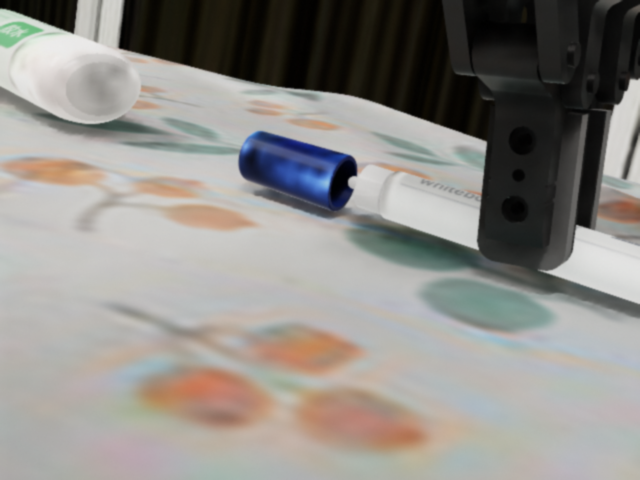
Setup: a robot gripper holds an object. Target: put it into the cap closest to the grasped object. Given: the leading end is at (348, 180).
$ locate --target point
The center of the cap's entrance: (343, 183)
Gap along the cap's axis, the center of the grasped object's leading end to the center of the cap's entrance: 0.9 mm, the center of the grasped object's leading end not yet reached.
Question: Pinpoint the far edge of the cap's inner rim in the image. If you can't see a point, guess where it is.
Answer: (353, 187)
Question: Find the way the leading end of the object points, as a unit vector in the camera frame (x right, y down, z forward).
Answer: [-0.84, -0.30, 0.45]
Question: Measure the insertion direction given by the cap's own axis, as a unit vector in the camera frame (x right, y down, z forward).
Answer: [-0.84, -0.30, 0.45]
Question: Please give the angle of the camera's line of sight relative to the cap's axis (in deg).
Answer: 64°
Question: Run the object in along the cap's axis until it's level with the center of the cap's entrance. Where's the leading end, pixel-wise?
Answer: (346, 179)
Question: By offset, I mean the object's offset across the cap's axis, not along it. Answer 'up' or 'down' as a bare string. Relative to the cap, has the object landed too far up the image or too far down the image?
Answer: up
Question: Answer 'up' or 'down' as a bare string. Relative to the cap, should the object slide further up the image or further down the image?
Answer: down
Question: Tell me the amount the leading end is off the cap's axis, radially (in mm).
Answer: 2 mm
